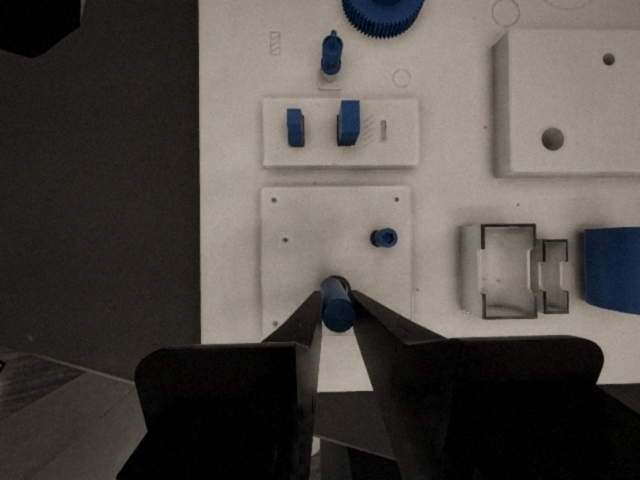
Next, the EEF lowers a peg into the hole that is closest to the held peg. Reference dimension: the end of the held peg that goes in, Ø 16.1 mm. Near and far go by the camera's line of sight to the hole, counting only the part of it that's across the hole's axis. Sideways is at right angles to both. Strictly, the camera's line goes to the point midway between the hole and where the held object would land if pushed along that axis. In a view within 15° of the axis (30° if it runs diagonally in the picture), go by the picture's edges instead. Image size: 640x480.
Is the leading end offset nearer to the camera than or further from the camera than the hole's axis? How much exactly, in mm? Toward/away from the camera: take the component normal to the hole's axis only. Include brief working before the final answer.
Leading end at [330, 288], hole at [336, 290]
Gap along the axis ≈ 1.2 mm
Pushed straight in, it lands at [330, 287]
Its miss has a component of 4.6 px nearer to the camera
Scale that way ≈ 1.36 px/mm
Offset = 4.6 / 1.36 = 3.4 mm
Final answer: nearer, 3.4 mm
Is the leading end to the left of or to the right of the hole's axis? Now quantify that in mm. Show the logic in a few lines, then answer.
Leading end at [330, 288], hole at [336, 290]
Gap along the axis ≈ 1.2 mm
Pushed straight in, it lands at [330, 287]
Its miss has a component of 4.3 px to the left
Scale that way ≈ 1.36 px/mm
Offset = 4.3 / 1.36 = 3.2 mm
Final answer: left, 3.2 mm
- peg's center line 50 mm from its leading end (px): [339, 315]
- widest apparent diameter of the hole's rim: 24 px
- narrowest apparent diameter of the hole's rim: 23 px
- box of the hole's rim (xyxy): [324, 278, 348, 302]
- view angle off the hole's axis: 16 deg
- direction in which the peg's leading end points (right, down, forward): [-0.02, 0.00, 1.00]
